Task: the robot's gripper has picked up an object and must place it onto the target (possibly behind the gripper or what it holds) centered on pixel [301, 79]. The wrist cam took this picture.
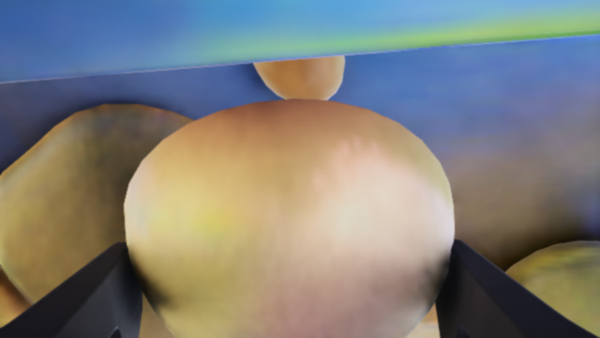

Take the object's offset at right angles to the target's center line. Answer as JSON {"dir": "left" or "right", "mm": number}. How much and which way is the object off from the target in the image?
{"dir": "left", "mm": 5.9}
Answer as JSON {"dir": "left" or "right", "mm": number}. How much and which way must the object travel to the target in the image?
{"dir": "right", "mm": 5.9}
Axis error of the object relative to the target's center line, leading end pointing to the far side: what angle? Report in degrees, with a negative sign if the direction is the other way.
-1
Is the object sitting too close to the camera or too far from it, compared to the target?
Too far
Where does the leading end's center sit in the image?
(291, 222)
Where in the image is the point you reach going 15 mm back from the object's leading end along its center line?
(292, 296)
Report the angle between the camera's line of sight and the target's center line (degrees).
37
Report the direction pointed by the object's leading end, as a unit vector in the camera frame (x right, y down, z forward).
[-0.02, -0.71, 0.70]
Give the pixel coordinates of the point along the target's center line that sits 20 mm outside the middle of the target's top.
(314, 148)
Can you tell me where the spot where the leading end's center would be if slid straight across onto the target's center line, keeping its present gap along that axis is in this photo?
(321, 189)
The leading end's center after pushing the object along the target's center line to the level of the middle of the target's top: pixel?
(277, 111)
